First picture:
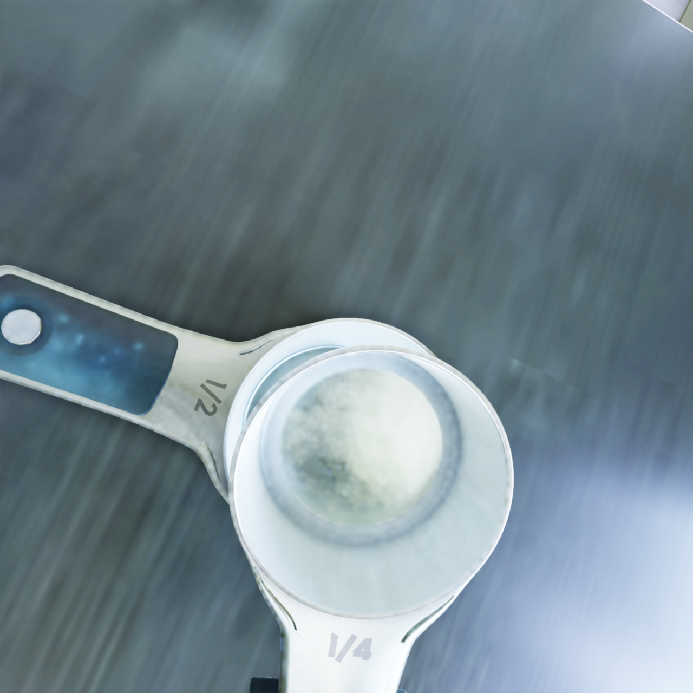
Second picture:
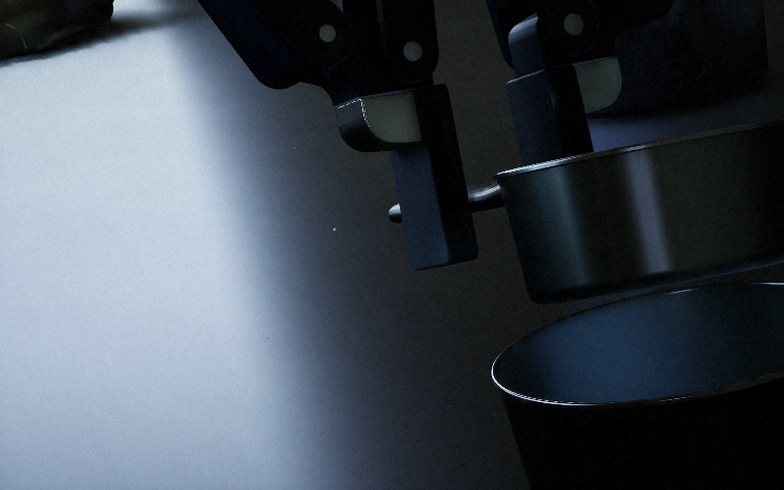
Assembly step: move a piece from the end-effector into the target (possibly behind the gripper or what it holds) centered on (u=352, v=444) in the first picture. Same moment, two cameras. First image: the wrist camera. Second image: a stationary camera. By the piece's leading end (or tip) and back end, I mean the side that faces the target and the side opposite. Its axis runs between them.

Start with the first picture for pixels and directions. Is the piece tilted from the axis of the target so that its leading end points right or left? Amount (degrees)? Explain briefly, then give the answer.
Leading end at (361, 447)
20 mm back along its center line: (370, 477)
If it were straight, that would be at (383, 459)
The difference has a component of 11.8 px left
At about 4.44 px/mm, that's 11.8 / 4.44 = 2.7 mm
Its back end leans asin(2.7 / 20) = 8° that way, so its leading end points right
=> Right, 8°
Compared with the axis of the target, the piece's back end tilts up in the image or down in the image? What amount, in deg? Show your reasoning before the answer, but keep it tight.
Leading end at (361, 447)
20 mm back along its center line: (370, 477)
If it were straight, that would be at (383, 459)
The difference has a component of 18.2 px down in the image
At about 4.7 px/mm, that's 18.2 / 4.7 = 3.9 mm
Its back end leans asin(3.9 / 20) = 11° that way, so its leading end points up in the image
=> Down, 11°
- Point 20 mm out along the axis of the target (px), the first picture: (370, 453)
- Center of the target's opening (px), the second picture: (678, 338)
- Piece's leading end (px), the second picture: (670, 280)
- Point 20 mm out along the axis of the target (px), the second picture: (660, 237)
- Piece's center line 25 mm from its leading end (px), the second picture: (646, 151)
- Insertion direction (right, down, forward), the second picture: [0.19, 0.95, 0.23]
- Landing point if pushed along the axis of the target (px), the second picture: (680, 338)
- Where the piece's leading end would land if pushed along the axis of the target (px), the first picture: (351, 442)
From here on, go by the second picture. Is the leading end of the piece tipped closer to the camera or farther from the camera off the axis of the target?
Closer
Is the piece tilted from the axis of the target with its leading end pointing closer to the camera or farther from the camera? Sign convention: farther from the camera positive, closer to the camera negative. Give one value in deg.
-14
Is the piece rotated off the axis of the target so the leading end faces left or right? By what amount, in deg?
0°
